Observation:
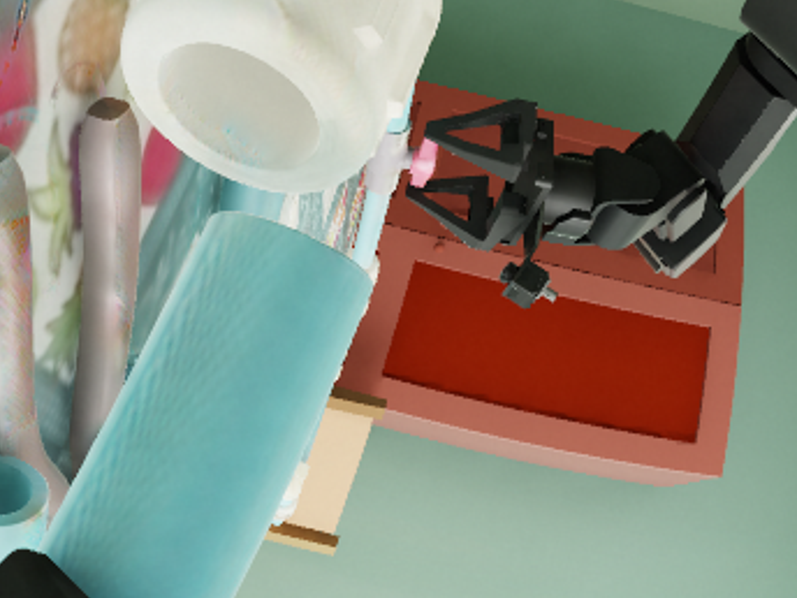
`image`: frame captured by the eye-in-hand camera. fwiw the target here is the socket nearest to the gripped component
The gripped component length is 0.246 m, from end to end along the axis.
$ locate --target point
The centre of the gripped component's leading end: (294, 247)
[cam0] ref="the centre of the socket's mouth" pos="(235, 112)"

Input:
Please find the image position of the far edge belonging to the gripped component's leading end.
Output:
(278, 264)
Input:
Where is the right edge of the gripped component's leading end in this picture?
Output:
(373, 284)
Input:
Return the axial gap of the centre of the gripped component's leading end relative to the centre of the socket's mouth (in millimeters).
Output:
11.7 mm
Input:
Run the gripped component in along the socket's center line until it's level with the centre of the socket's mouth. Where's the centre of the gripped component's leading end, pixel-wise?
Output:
(328, 171)
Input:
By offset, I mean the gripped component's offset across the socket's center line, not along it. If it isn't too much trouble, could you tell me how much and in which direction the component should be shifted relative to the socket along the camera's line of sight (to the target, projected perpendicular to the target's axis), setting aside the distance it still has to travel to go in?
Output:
2.6 mm toward the camera
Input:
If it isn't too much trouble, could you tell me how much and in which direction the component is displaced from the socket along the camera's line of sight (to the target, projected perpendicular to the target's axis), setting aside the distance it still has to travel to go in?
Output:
2.6 mm away from the camera
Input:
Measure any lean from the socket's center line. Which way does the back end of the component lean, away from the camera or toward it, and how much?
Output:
Away from the camera, 10 degrees.
